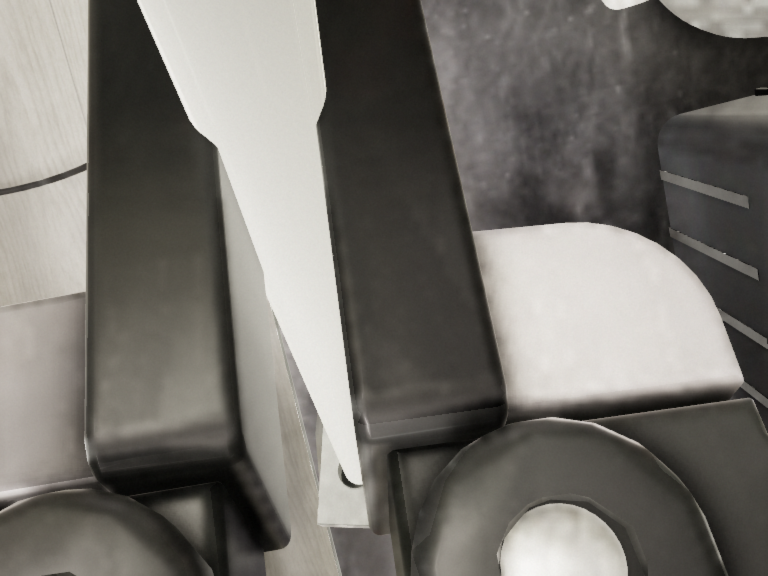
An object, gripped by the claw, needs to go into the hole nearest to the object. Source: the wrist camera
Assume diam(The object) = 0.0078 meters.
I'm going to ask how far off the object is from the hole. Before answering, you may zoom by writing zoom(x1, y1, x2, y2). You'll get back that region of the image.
zoom(310, 430, 410, 530)
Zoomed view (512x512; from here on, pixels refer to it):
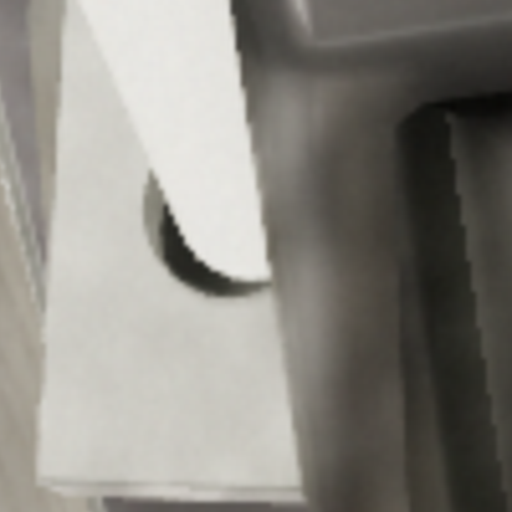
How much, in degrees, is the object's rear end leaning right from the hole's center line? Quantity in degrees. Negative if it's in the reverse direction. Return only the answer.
1
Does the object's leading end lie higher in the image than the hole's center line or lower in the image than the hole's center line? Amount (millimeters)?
1.2 mm lower
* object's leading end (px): (252, 200)
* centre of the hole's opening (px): (230, 207)
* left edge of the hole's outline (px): (142, 207)
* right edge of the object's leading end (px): (329, 200)
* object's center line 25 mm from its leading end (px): (234, 137)
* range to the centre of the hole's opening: 24.2 cm
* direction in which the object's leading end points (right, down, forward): [0.00, 0.31, 0.95]
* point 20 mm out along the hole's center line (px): (208, 168)
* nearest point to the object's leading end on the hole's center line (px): (213, 176)
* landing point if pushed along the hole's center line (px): (266, 229)
